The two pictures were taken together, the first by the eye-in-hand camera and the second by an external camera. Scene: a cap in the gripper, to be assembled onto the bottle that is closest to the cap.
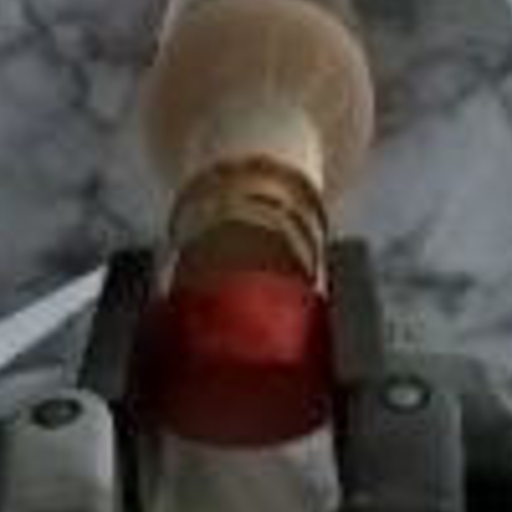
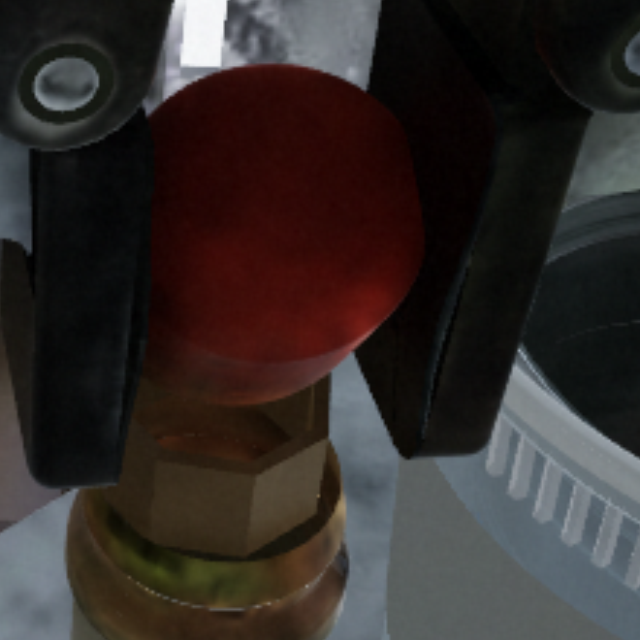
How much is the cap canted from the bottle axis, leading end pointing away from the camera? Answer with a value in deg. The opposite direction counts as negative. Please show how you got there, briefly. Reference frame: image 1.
If it were straight, the cap would be seen about 27° from end-on
It's seen about 58° from end-on
Its tail end leans 58 - 27 = 31° further from the camera, so its leading end points nearer to the camera
Final answer: -31
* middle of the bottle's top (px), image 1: x=239, y=285
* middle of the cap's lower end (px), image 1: x=240, y=321
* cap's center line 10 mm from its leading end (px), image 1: x=239, y=388
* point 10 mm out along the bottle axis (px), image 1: x=236, y=317
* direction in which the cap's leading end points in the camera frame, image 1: [0.03, -0.69, 0.72]
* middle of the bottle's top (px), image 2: x=214, y=384
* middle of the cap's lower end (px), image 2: x=233, y=260
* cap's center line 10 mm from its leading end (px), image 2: x=257, y=219
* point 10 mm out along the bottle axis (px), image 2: x=224, y=297
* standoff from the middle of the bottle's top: 13.1 mm
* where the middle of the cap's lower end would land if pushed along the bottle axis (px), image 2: x=219, y=375
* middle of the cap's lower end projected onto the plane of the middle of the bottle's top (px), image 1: x=243, y=279

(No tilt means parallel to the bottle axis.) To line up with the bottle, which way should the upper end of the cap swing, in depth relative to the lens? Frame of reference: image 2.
Away from the lens

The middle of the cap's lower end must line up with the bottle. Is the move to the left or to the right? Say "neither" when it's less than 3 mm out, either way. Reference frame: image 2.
neither
